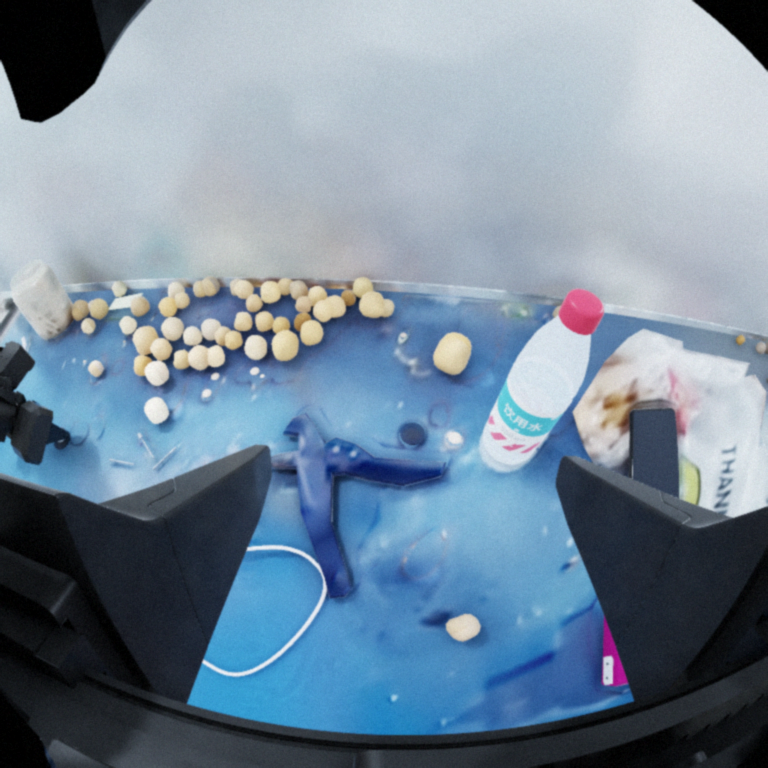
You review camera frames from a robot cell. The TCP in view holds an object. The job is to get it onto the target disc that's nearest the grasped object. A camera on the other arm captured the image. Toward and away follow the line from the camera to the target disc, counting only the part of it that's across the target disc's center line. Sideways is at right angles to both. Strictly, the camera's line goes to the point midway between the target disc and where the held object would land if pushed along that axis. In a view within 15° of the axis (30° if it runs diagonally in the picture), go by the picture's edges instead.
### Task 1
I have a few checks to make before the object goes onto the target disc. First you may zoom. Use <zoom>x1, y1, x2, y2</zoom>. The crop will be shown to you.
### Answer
<zoom>20, 390, 120, 490</zoom>
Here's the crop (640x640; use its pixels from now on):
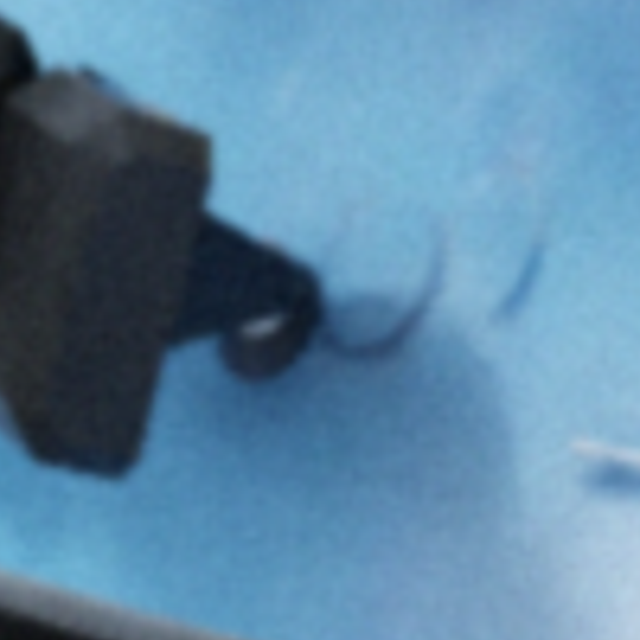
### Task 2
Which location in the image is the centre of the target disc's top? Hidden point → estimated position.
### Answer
(267, 316)
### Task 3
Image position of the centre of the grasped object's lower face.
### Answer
(270, 292)
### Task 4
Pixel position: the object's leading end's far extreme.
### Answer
(252, 275)
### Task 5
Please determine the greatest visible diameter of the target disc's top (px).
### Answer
135
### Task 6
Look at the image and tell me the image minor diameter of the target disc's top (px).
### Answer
86
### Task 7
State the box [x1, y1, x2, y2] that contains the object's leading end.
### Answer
[240, 250, 301, 334]
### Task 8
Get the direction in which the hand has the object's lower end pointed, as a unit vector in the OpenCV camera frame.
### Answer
[0.12, 0.56, 0.82]
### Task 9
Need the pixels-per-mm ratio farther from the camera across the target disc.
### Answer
3.0
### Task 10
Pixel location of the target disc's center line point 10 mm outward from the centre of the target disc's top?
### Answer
(240, 293)
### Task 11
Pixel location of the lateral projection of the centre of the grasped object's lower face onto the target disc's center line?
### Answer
(255, 306)
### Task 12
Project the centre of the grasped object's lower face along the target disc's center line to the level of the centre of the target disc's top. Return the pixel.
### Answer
(281, 302)
